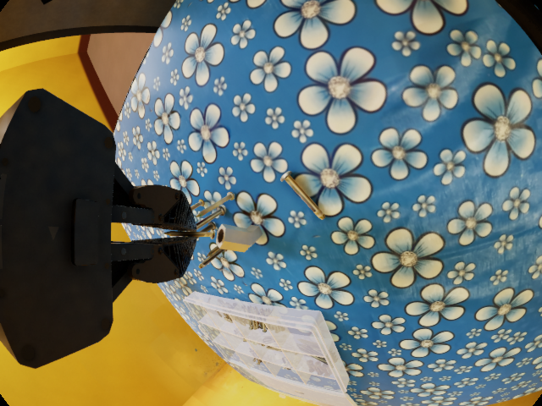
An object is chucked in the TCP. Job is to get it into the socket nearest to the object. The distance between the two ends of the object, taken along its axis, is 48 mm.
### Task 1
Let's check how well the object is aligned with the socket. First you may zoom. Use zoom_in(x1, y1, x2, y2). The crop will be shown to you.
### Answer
zoom_in(160, 190, 260, 290)
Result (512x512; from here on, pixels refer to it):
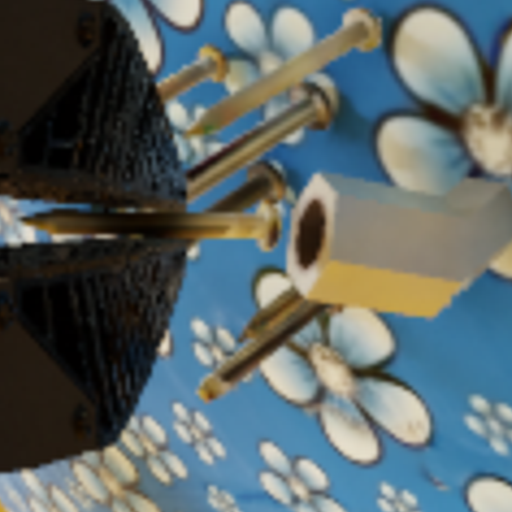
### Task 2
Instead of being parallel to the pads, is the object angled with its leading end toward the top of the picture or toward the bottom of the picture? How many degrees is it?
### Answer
0 degrees
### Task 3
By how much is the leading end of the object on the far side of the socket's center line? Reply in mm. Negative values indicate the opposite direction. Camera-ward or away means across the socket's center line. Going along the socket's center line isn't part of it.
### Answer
3.1
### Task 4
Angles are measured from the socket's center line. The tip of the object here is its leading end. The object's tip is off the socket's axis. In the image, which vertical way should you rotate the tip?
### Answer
Down
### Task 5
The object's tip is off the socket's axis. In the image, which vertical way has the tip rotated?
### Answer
Up
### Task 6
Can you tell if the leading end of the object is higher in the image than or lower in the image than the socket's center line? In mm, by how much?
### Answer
0.3 mm higher
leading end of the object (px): (278, 226)
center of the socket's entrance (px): (310, 234)
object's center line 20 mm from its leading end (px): (173, 224)
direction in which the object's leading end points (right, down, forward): [0.83, 0.07, 0.55]
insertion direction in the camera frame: [0.81, 0.23, 0.54]
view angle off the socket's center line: 68 degrees
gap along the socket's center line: 5.3 mm
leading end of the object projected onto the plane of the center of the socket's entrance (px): (304, 231)
